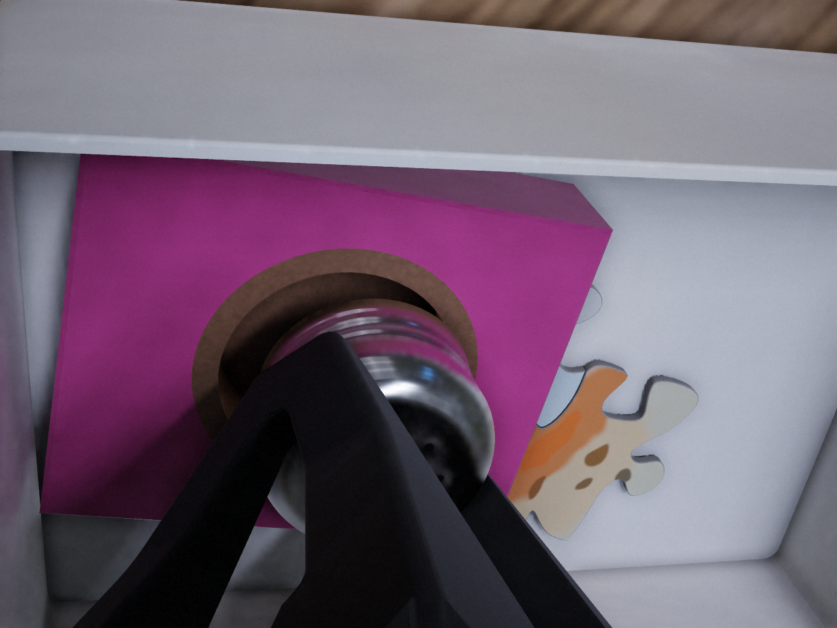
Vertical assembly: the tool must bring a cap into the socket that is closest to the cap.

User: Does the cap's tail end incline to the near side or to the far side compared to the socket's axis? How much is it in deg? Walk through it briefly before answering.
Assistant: Leading end at (365, 389)
10 mm back along its center line: (373, 429)
If it were straight, that would be at (375, 427)
The difference has a component of 0.8 px to the far side
At about 5.31 px/mm, that's 0.8 / 5.31 = 0.2 mm
Its tail end leans asin(0.2 / 10) = 1° that way, so its leading end points to the near side
So: 1° to the far side
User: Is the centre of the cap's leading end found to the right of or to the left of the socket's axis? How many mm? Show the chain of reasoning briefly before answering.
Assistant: Leading end at (365, 389), socket at (338, 377)
Gap along the axis ≈ 1.5 mm
Pushed straight in, it lands at (363, 383)
Its miss has a component of 22.3 px right
Scale that way ≈ 6.38 px/mm
Offset = 22.3 / 6.38 = 3.5 mm
So: 3.5 mm right
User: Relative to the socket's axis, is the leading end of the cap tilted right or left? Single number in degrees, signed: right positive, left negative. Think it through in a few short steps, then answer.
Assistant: Leading end at (365, 389)
10 mm back along its center line: (373, 429)
If it were straight, that would be at (375, 427)
The difference has a component of 2.4 px left
At about 6.76 px/mm, that's 2.4 / 6.76 = 0.4 mm
Its tail end leans asin(0.4 / 10) = 2° that way, so its leading end points right
So: 2
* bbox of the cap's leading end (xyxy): [257, 297, 468, 470]
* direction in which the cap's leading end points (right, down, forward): [-0.17, -0.52, 0.83]
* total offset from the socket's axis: 4.3 mm
